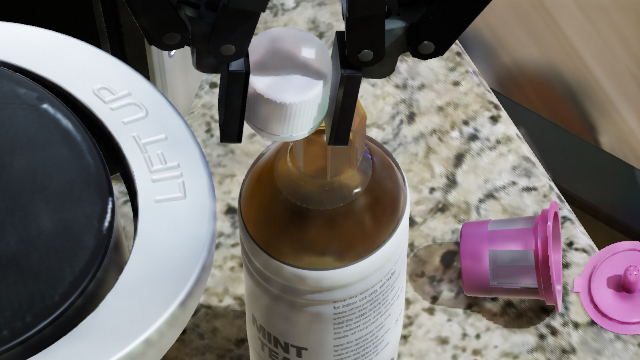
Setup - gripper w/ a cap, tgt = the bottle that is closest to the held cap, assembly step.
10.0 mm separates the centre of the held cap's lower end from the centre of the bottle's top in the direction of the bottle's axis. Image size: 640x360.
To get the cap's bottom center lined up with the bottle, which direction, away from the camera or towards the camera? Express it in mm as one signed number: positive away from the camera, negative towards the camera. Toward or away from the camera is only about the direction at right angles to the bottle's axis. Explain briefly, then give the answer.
Bottom at (283, 103), bottle at (329, 114)
Gap along the axis ≈ 10.0 mm
Pushed straight on, it lands at (284, 120)
Its miss has a component of 5.9 px towards the camera
Scale that way ≈ 2.3 px/mm
Offset = 5.9 / 2.3 = 2.6 mm
Answer: 2.6
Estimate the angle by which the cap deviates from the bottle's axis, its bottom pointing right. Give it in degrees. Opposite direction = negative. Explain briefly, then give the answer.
Bottom at (283, 103)
20 mm back along its center line: (286, 70)
If it were straight, that would be at (282, 66)
The difference has a component of 3.7 px right
At about 3.02 px/mm, that's 3.7 / 3.02 = 1.2 mm
Its back end leans asin(1.2 / 20) = 3° that way, so its bottom points left
Answer: -3
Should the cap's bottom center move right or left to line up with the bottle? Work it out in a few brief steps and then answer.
Bottom at (283, 103), bottle at (329, 114)
Gap along the axis ≈ 10.0 mm
Pushed straight on, it lands at (284, 120)
Its miss has a component of 45.4 px left
Scale that way ≈ 2.87 px/mm
Offset = 45.4 / 2.87 = 15.8 mm
Answer: right
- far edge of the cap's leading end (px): (283, 65)
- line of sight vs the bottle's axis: 37°
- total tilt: 6°
